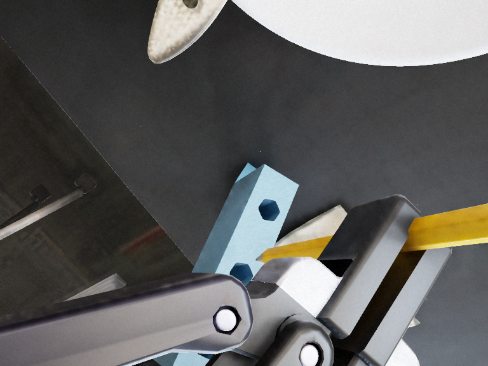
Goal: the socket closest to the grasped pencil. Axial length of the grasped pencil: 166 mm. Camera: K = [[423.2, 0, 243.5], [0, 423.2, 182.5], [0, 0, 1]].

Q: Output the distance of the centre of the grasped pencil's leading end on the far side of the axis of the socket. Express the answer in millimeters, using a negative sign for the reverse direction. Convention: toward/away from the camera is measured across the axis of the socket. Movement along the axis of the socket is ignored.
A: -0.5
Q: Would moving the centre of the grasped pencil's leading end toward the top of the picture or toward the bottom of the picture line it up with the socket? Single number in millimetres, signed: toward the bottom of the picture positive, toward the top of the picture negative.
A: 5.8
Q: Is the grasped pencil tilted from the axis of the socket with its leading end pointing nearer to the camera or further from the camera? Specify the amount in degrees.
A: nearer, 1°
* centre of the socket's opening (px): [241, 274]
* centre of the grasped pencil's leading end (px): [256, 259]
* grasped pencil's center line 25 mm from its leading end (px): [283, 255]
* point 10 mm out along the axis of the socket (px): [249, 273]
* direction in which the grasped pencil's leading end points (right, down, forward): [-0.39, 0.23, 0.89]
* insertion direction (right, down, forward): [-0.37, 0.23, 0.90]
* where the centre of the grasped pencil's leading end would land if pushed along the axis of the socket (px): [238, 262]
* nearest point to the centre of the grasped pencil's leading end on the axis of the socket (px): [259, 273]
